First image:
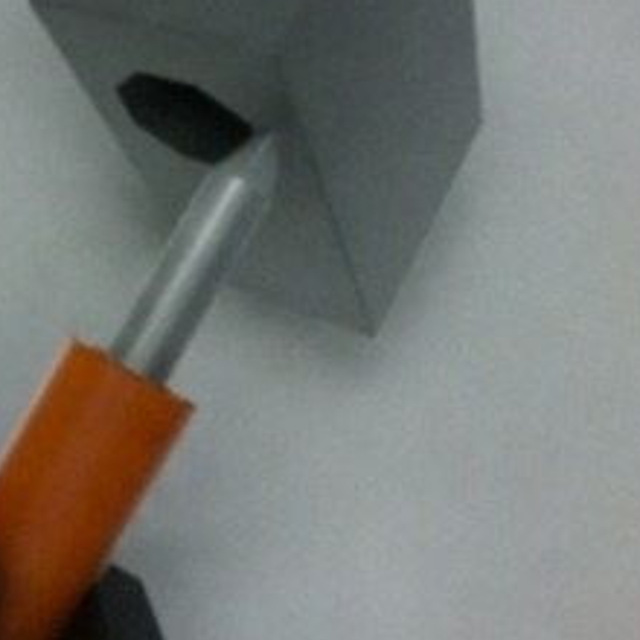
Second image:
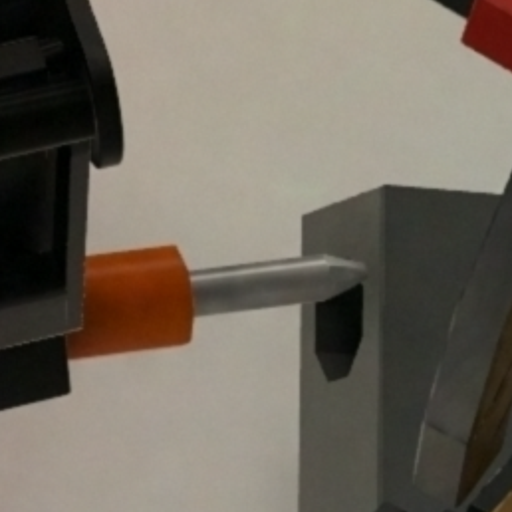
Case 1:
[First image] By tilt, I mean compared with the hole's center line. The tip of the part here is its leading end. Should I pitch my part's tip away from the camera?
Yes.
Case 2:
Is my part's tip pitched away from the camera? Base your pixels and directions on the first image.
No.
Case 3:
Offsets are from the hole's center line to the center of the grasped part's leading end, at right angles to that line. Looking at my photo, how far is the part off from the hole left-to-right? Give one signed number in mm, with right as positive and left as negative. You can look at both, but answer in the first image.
+7.5 mm
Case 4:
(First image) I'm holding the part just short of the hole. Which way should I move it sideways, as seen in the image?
Left.
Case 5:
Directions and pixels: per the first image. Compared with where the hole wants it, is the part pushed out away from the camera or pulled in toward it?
Pulled in
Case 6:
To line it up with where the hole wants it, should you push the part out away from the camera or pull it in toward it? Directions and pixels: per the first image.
Push out
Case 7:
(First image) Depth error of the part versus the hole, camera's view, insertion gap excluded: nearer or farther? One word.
nearer
